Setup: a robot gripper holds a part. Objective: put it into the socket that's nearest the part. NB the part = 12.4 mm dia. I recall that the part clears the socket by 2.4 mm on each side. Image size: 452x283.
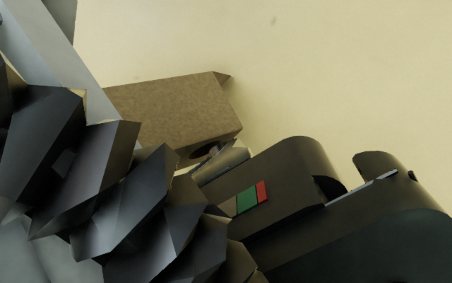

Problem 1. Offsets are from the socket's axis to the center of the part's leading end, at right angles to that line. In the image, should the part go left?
Yes
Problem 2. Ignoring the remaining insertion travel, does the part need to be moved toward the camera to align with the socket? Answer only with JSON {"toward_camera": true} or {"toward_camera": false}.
{"toward_camera": true}
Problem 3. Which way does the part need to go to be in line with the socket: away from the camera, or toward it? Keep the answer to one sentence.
It needs to go toward the camera.
